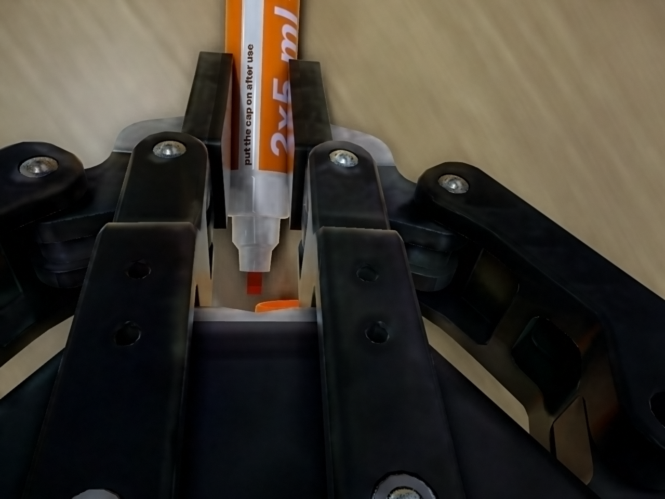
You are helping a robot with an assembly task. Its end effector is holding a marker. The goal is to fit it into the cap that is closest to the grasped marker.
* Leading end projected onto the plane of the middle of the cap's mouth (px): (254, 304)
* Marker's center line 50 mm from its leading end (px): (260, 90)
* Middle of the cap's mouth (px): (286, 303)
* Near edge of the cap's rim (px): (287, 307)
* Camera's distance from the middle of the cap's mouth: 12.4 cm
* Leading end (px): (253, 294)
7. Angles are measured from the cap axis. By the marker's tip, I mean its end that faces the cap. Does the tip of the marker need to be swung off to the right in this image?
Yes.
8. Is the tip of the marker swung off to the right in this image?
No.
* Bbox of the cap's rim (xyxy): [260, 300, 312, 307]
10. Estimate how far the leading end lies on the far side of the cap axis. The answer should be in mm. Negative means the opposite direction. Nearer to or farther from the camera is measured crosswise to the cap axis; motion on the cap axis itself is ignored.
+1.5
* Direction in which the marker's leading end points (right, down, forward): [-0.04, 1.00, 0.02]
